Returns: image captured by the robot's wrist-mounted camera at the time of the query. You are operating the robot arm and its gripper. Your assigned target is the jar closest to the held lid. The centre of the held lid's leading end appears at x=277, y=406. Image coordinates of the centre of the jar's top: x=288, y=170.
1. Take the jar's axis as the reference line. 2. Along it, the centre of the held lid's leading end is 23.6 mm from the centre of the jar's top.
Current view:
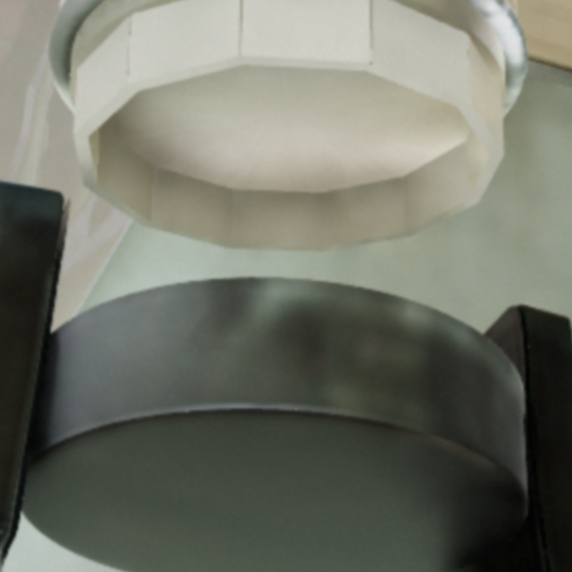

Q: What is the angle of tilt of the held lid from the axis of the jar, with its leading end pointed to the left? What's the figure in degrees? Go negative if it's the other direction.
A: -2

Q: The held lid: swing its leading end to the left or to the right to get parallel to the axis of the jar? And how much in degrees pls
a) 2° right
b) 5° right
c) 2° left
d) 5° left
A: c

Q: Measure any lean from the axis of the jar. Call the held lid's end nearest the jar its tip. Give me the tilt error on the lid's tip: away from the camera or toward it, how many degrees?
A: Away from the camera, 11°

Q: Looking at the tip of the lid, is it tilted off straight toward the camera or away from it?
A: Away
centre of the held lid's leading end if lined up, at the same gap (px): x=286, y=390
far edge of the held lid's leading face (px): x=275, y=496
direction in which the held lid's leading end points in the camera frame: [0.02, -0.89, 0.46]
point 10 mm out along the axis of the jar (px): x=287, y=260

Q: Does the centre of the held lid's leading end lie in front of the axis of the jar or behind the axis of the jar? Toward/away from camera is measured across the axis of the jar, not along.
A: behind

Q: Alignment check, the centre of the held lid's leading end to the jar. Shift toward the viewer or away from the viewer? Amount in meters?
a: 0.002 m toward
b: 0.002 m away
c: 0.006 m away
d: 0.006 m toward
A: d
